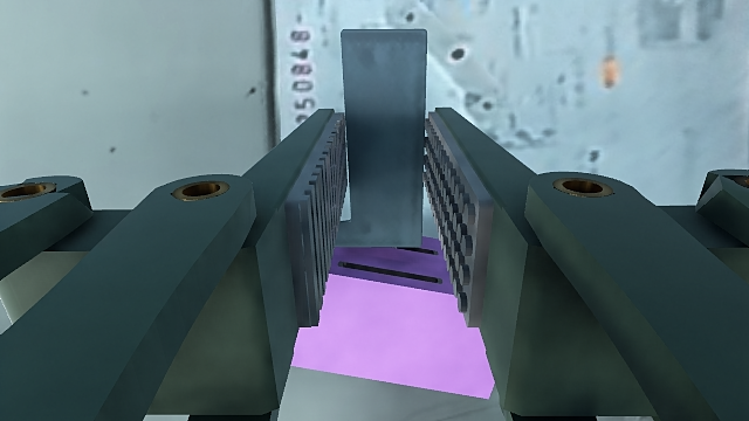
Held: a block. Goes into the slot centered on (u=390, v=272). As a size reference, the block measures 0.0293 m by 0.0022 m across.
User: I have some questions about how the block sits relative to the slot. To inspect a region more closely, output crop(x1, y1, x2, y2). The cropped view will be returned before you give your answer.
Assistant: crop(230, 0, 590, 360)
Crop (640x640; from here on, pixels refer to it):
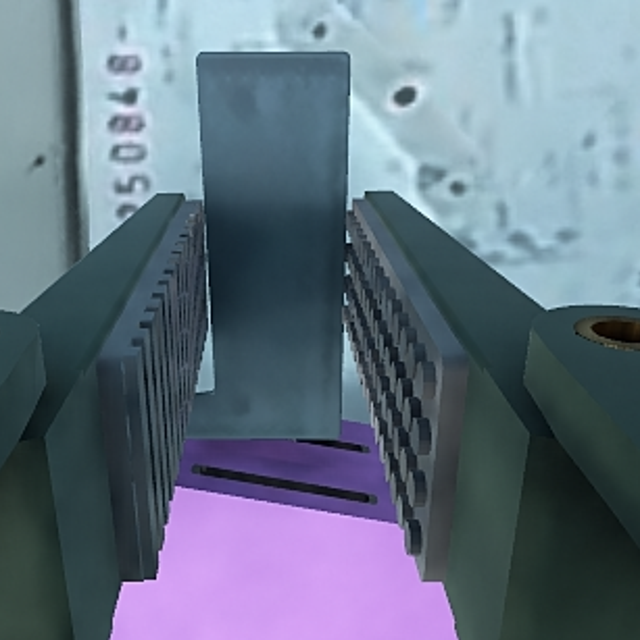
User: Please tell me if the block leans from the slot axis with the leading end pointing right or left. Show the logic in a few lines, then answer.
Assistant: Leading end at (261, 439)
50 mm back along its center line: (268, 155)
If it were straight, that would be at (313, 160)
The difference has a component of 45.0 px left
At about 6.44 px/mm, that's 45.0 / 6.44 = 7.0 mm
Its rear end leans asin(7.0 / 50) = 8° that way, so its leading end points right
Answer: Right
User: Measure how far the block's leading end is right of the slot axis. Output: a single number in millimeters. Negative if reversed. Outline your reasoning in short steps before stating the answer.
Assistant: Leading end at (261, 439), slot at (284, 484)
Gap along the axis ≈ 4.1 mm
Pushed straight in, it lands at (257, 458)
Its miss has a component of 31.7 px left
Scale that way ≈ 5.57 px/mm
Offset = 31.7 / 5.57 = 5.7 mm
Answer: -5.7
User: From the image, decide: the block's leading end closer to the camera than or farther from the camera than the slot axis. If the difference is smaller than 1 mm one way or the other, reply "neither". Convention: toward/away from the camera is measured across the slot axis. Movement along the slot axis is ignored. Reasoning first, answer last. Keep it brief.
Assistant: Leading end at (261, 439), slot at (284, 484)
Gap along the axis ≈ 4.1 mm
Pushed straight in, it lands at (257, 458)
Its miss has a component of 19.9 px farther from the camera
Scale that way ≈ 2.88 px/mm
Offset = 19.9 / 2.88 = 6.9 mm
Answer: Farther
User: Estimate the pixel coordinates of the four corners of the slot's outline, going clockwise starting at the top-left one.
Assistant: (201, 465), (368, 494), (369, 503), (199, 474)
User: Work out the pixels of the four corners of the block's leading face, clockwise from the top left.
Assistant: (184, 434), (337, 438), (339, 443), (182, 440)
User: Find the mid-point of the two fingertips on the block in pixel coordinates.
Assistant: (274, 268)
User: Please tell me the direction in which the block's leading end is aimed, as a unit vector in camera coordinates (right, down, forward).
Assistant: [-0.02, 0.92, 0.40]
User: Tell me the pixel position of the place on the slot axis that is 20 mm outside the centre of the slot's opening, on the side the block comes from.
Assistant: (305, 382)
